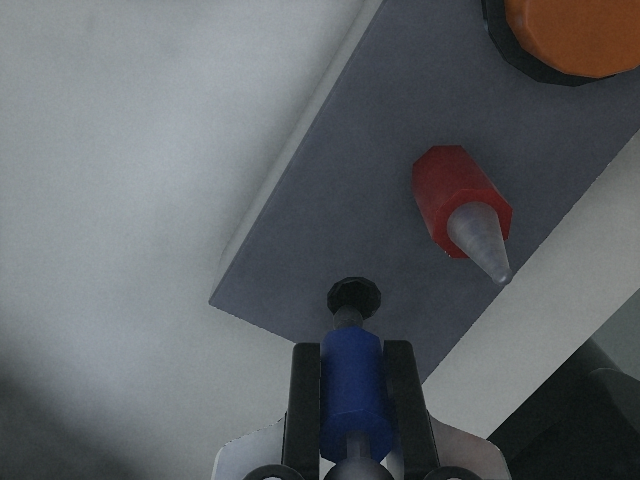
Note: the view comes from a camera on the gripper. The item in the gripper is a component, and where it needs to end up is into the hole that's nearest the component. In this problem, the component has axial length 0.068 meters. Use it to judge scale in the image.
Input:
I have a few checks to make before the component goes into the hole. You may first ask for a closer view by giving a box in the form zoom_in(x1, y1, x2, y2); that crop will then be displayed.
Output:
zoom_in(280, 240, 420, 380)
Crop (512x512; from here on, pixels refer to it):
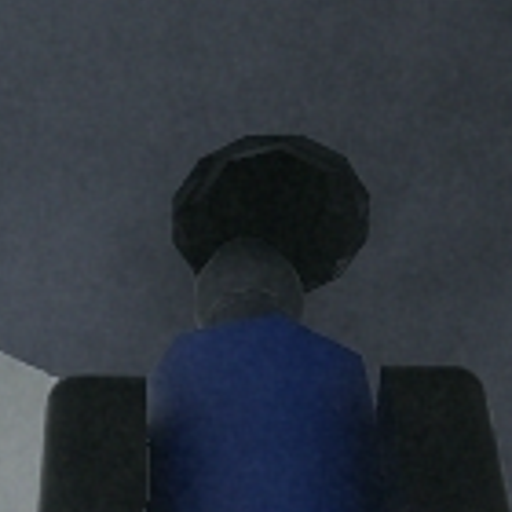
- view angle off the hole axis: 34°
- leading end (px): [245, 261]
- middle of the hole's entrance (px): [270, 218]
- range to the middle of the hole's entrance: 15.8 cm
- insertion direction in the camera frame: [-0.02, -0.46, 0.89]
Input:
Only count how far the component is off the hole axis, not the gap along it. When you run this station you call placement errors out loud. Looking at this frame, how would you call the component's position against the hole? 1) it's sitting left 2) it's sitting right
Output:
1
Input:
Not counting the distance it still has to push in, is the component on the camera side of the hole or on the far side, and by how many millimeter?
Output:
On the far side, 1.9 mm.
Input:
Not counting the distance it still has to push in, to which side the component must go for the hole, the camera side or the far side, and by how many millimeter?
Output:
To the camera side, 1.9 mm.
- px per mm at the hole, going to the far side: 11.0
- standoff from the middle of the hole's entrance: 2.6 mm
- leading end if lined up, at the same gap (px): [273, 238]
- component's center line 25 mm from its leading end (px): [260, 483]
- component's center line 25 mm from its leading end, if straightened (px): [269, 483]
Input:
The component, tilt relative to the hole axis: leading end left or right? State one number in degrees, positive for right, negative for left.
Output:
1
